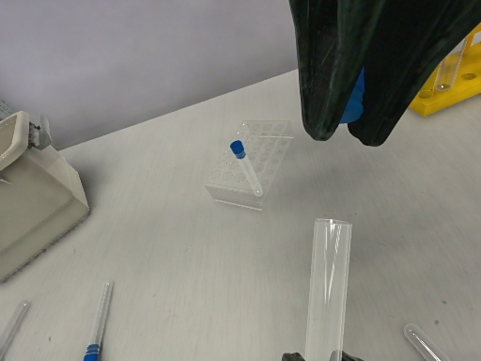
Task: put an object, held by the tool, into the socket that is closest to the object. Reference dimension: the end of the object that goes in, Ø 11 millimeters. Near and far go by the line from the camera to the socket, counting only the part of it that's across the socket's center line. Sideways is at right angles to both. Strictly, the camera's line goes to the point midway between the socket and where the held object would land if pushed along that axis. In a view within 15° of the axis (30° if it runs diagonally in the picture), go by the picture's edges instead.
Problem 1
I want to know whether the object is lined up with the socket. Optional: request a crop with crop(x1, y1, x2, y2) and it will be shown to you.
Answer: crop(240, 70, 420, 250)
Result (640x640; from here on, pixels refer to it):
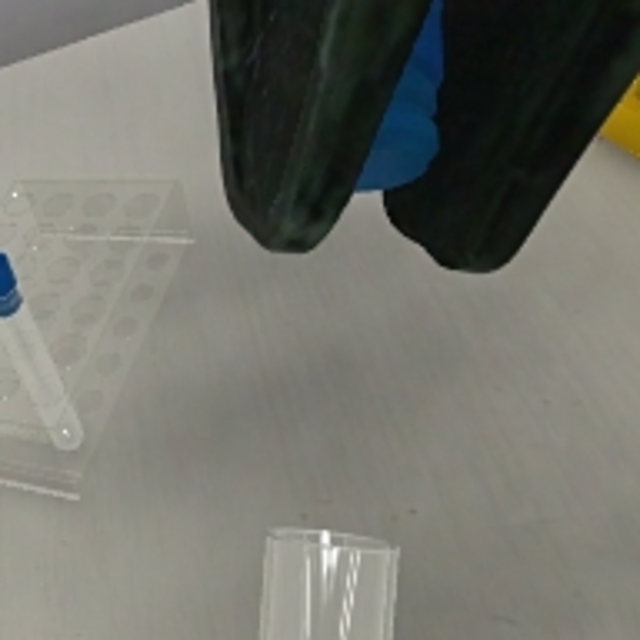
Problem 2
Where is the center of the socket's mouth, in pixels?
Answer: [331, 538]
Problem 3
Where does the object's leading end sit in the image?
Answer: [374, 171]
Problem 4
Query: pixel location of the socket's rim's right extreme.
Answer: [395, 546]
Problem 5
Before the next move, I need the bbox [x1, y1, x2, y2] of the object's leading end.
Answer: [312, 143, 439, 195]
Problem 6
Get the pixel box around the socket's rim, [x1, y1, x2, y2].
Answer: [269, 528, 395, 549]
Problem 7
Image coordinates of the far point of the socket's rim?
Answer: [332, 532]
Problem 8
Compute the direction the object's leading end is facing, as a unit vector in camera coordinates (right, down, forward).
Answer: [-0.05, 0.98, -0.18]
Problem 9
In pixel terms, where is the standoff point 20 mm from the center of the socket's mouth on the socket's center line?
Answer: [346, 333]
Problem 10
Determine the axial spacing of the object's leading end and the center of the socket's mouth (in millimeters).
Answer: 35.2
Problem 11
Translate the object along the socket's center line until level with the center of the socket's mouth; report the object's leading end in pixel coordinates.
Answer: [346, 543]
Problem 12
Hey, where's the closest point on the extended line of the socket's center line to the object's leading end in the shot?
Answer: [358, 179]
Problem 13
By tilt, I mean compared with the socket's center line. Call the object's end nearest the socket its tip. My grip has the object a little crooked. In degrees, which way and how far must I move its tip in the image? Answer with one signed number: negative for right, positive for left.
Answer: 6°
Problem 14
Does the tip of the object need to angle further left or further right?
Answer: Further left
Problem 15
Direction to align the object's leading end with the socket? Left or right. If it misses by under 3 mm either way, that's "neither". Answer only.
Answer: neither
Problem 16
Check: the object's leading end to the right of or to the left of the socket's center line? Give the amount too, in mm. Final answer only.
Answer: 1.3 mm right
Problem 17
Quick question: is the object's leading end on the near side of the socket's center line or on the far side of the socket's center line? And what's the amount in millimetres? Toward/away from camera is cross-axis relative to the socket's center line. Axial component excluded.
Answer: Unclear from this view: somewhere between 8.0 mm to the near side and 4.0 mm to the far side. I'd look again from closer, or from another side.
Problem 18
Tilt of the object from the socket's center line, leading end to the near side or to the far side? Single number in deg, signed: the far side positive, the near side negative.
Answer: -8
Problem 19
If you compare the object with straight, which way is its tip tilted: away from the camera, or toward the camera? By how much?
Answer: Toward the camera, 8 degrees
